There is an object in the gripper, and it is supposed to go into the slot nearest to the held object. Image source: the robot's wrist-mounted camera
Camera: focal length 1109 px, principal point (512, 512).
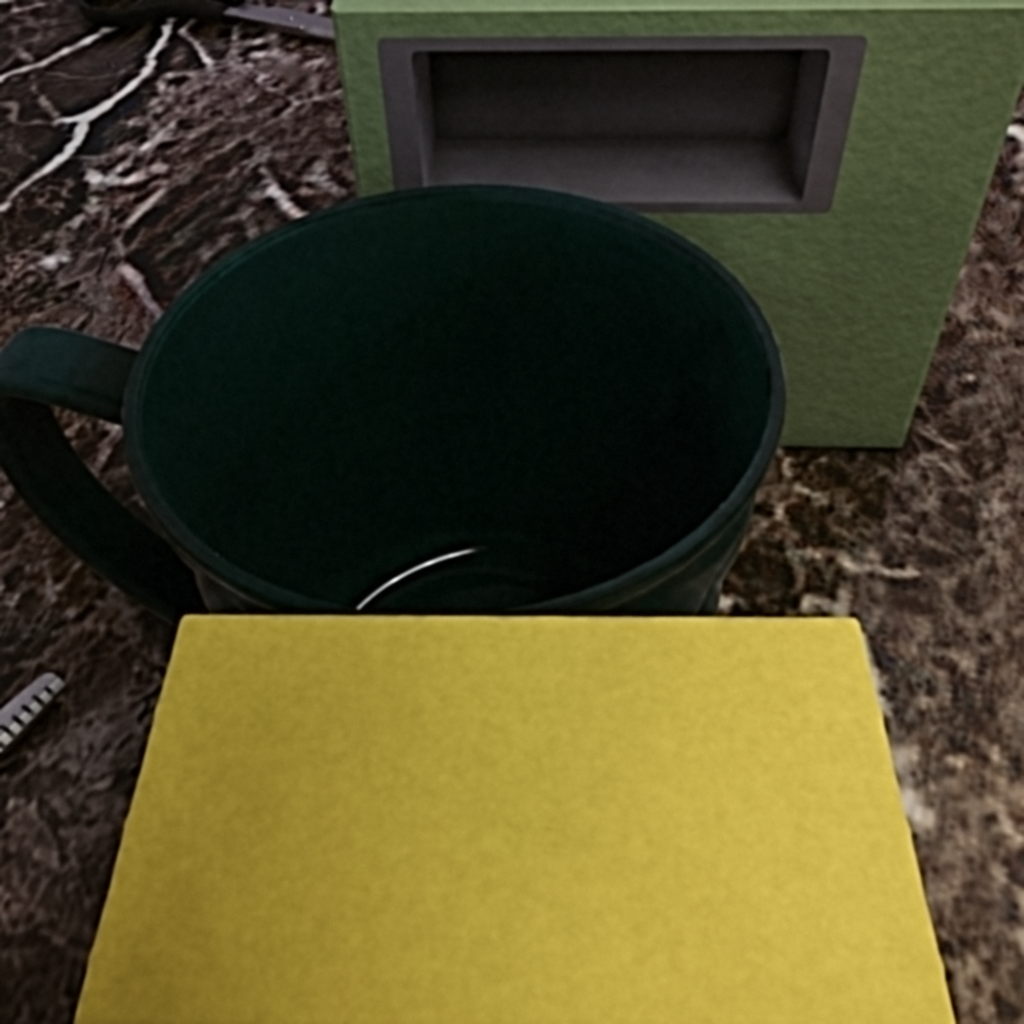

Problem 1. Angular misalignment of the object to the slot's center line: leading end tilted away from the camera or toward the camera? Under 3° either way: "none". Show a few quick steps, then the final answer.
Leading end at (518, 684)
30 mm back along its center line: (515, 961)
If it were straight, that would be at (506, 961)
The difference has a component of 0.5 px toward the camera
At about 4.03 px/mm, that's 0.5 / 4.03 = 0.1 mm
Its rear end leans asin(0.1 / 30) = 0° that way
Answer: none
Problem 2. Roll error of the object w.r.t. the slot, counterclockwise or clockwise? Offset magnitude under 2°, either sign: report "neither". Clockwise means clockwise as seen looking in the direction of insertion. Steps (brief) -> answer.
Across its leading end, its midline runs from (206, 682) to (834, 686)
Matched to the slot, that would run from (207, 684) to (835, 684)
So it's rolled about 1° clockwise
Answer: neither
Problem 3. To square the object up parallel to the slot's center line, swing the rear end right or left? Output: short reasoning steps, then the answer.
Leading end at (518, 684)
30 mm back along its center line: (515, 961)
If it were straight, that would be at (506, 961)
The difference has a component of 9.2 px right
At about 10.9 px/mm, that's 9.2 / 10.9 = 0.8 mm
Its rear end leans asin(0.8 / 30) = 2° that way, so its leading end points left
Answer: Left
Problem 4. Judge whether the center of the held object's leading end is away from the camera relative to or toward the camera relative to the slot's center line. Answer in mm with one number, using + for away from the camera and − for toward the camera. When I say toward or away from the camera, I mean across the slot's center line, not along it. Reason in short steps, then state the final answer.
Leading end at (518, 684), slot at (615, 130)
Gap along the axis ≈ 118.6 mm
Pushed straight in, it lands at (544, 128)
Its miss has a component of 2.9 px toward the camera
Scale that way ≈ 5.11 px/mm
Offset = 2.9 / 5.11 = 0.6 mm
Answer: -0.6
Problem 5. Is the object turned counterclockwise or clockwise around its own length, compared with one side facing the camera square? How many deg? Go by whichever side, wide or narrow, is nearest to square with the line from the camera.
Counterclockwise, 1°
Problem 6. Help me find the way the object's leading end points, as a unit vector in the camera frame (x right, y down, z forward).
[0.01, -0.74, 0.67]
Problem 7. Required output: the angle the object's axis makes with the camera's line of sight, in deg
57°
